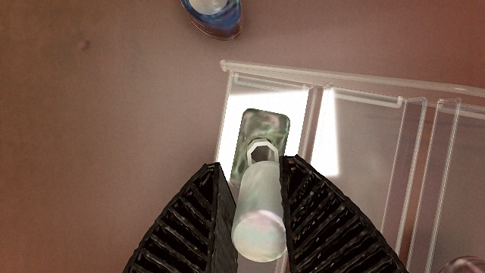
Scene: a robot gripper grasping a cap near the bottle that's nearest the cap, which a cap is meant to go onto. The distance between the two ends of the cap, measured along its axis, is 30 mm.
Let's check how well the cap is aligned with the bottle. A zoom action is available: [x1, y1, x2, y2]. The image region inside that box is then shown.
[170, 90, 330, 250]
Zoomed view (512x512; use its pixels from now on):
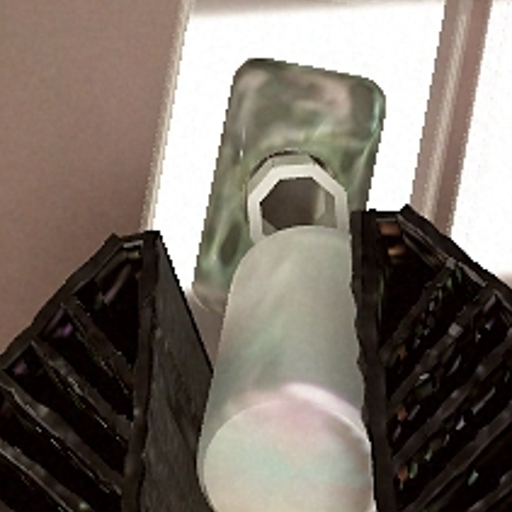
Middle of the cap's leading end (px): x=312, y=300
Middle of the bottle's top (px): x=298, y=214
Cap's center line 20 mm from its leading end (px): x=299, y=410
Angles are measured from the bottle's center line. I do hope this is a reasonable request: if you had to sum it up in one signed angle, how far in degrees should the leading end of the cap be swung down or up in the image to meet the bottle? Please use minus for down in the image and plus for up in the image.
-21°
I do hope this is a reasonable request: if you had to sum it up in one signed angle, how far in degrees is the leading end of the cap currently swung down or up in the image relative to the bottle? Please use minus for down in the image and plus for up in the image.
+21°
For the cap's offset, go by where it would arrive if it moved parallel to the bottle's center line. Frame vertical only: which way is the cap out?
Toward the bottom
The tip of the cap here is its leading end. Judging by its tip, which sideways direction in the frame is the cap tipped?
Right
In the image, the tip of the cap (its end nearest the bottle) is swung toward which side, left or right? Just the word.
right
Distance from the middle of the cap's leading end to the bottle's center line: 6 mm
